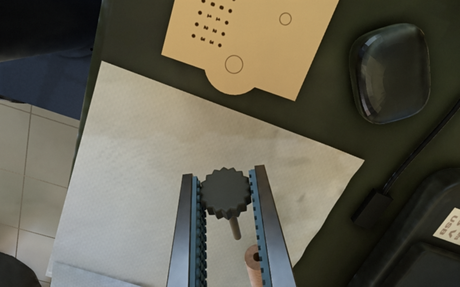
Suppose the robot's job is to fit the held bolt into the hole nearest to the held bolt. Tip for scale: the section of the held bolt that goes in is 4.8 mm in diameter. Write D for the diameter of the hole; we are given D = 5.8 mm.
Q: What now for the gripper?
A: Swing the held bolt's tail end 3° farther from the camera, pivoting on its leading end. Move the held bolt 10 mm right and 6 mm closer to the camera. Then guide it straight in.
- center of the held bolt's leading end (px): [237, 236]
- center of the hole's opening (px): [257, 256]
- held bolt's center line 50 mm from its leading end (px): [227, 198]
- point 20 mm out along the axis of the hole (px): [255, 245]
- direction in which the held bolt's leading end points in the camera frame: [0.12, 0.62, 0.78]
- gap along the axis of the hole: 24 mm
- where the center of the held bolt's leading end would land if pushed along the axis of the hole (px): [241, 251]
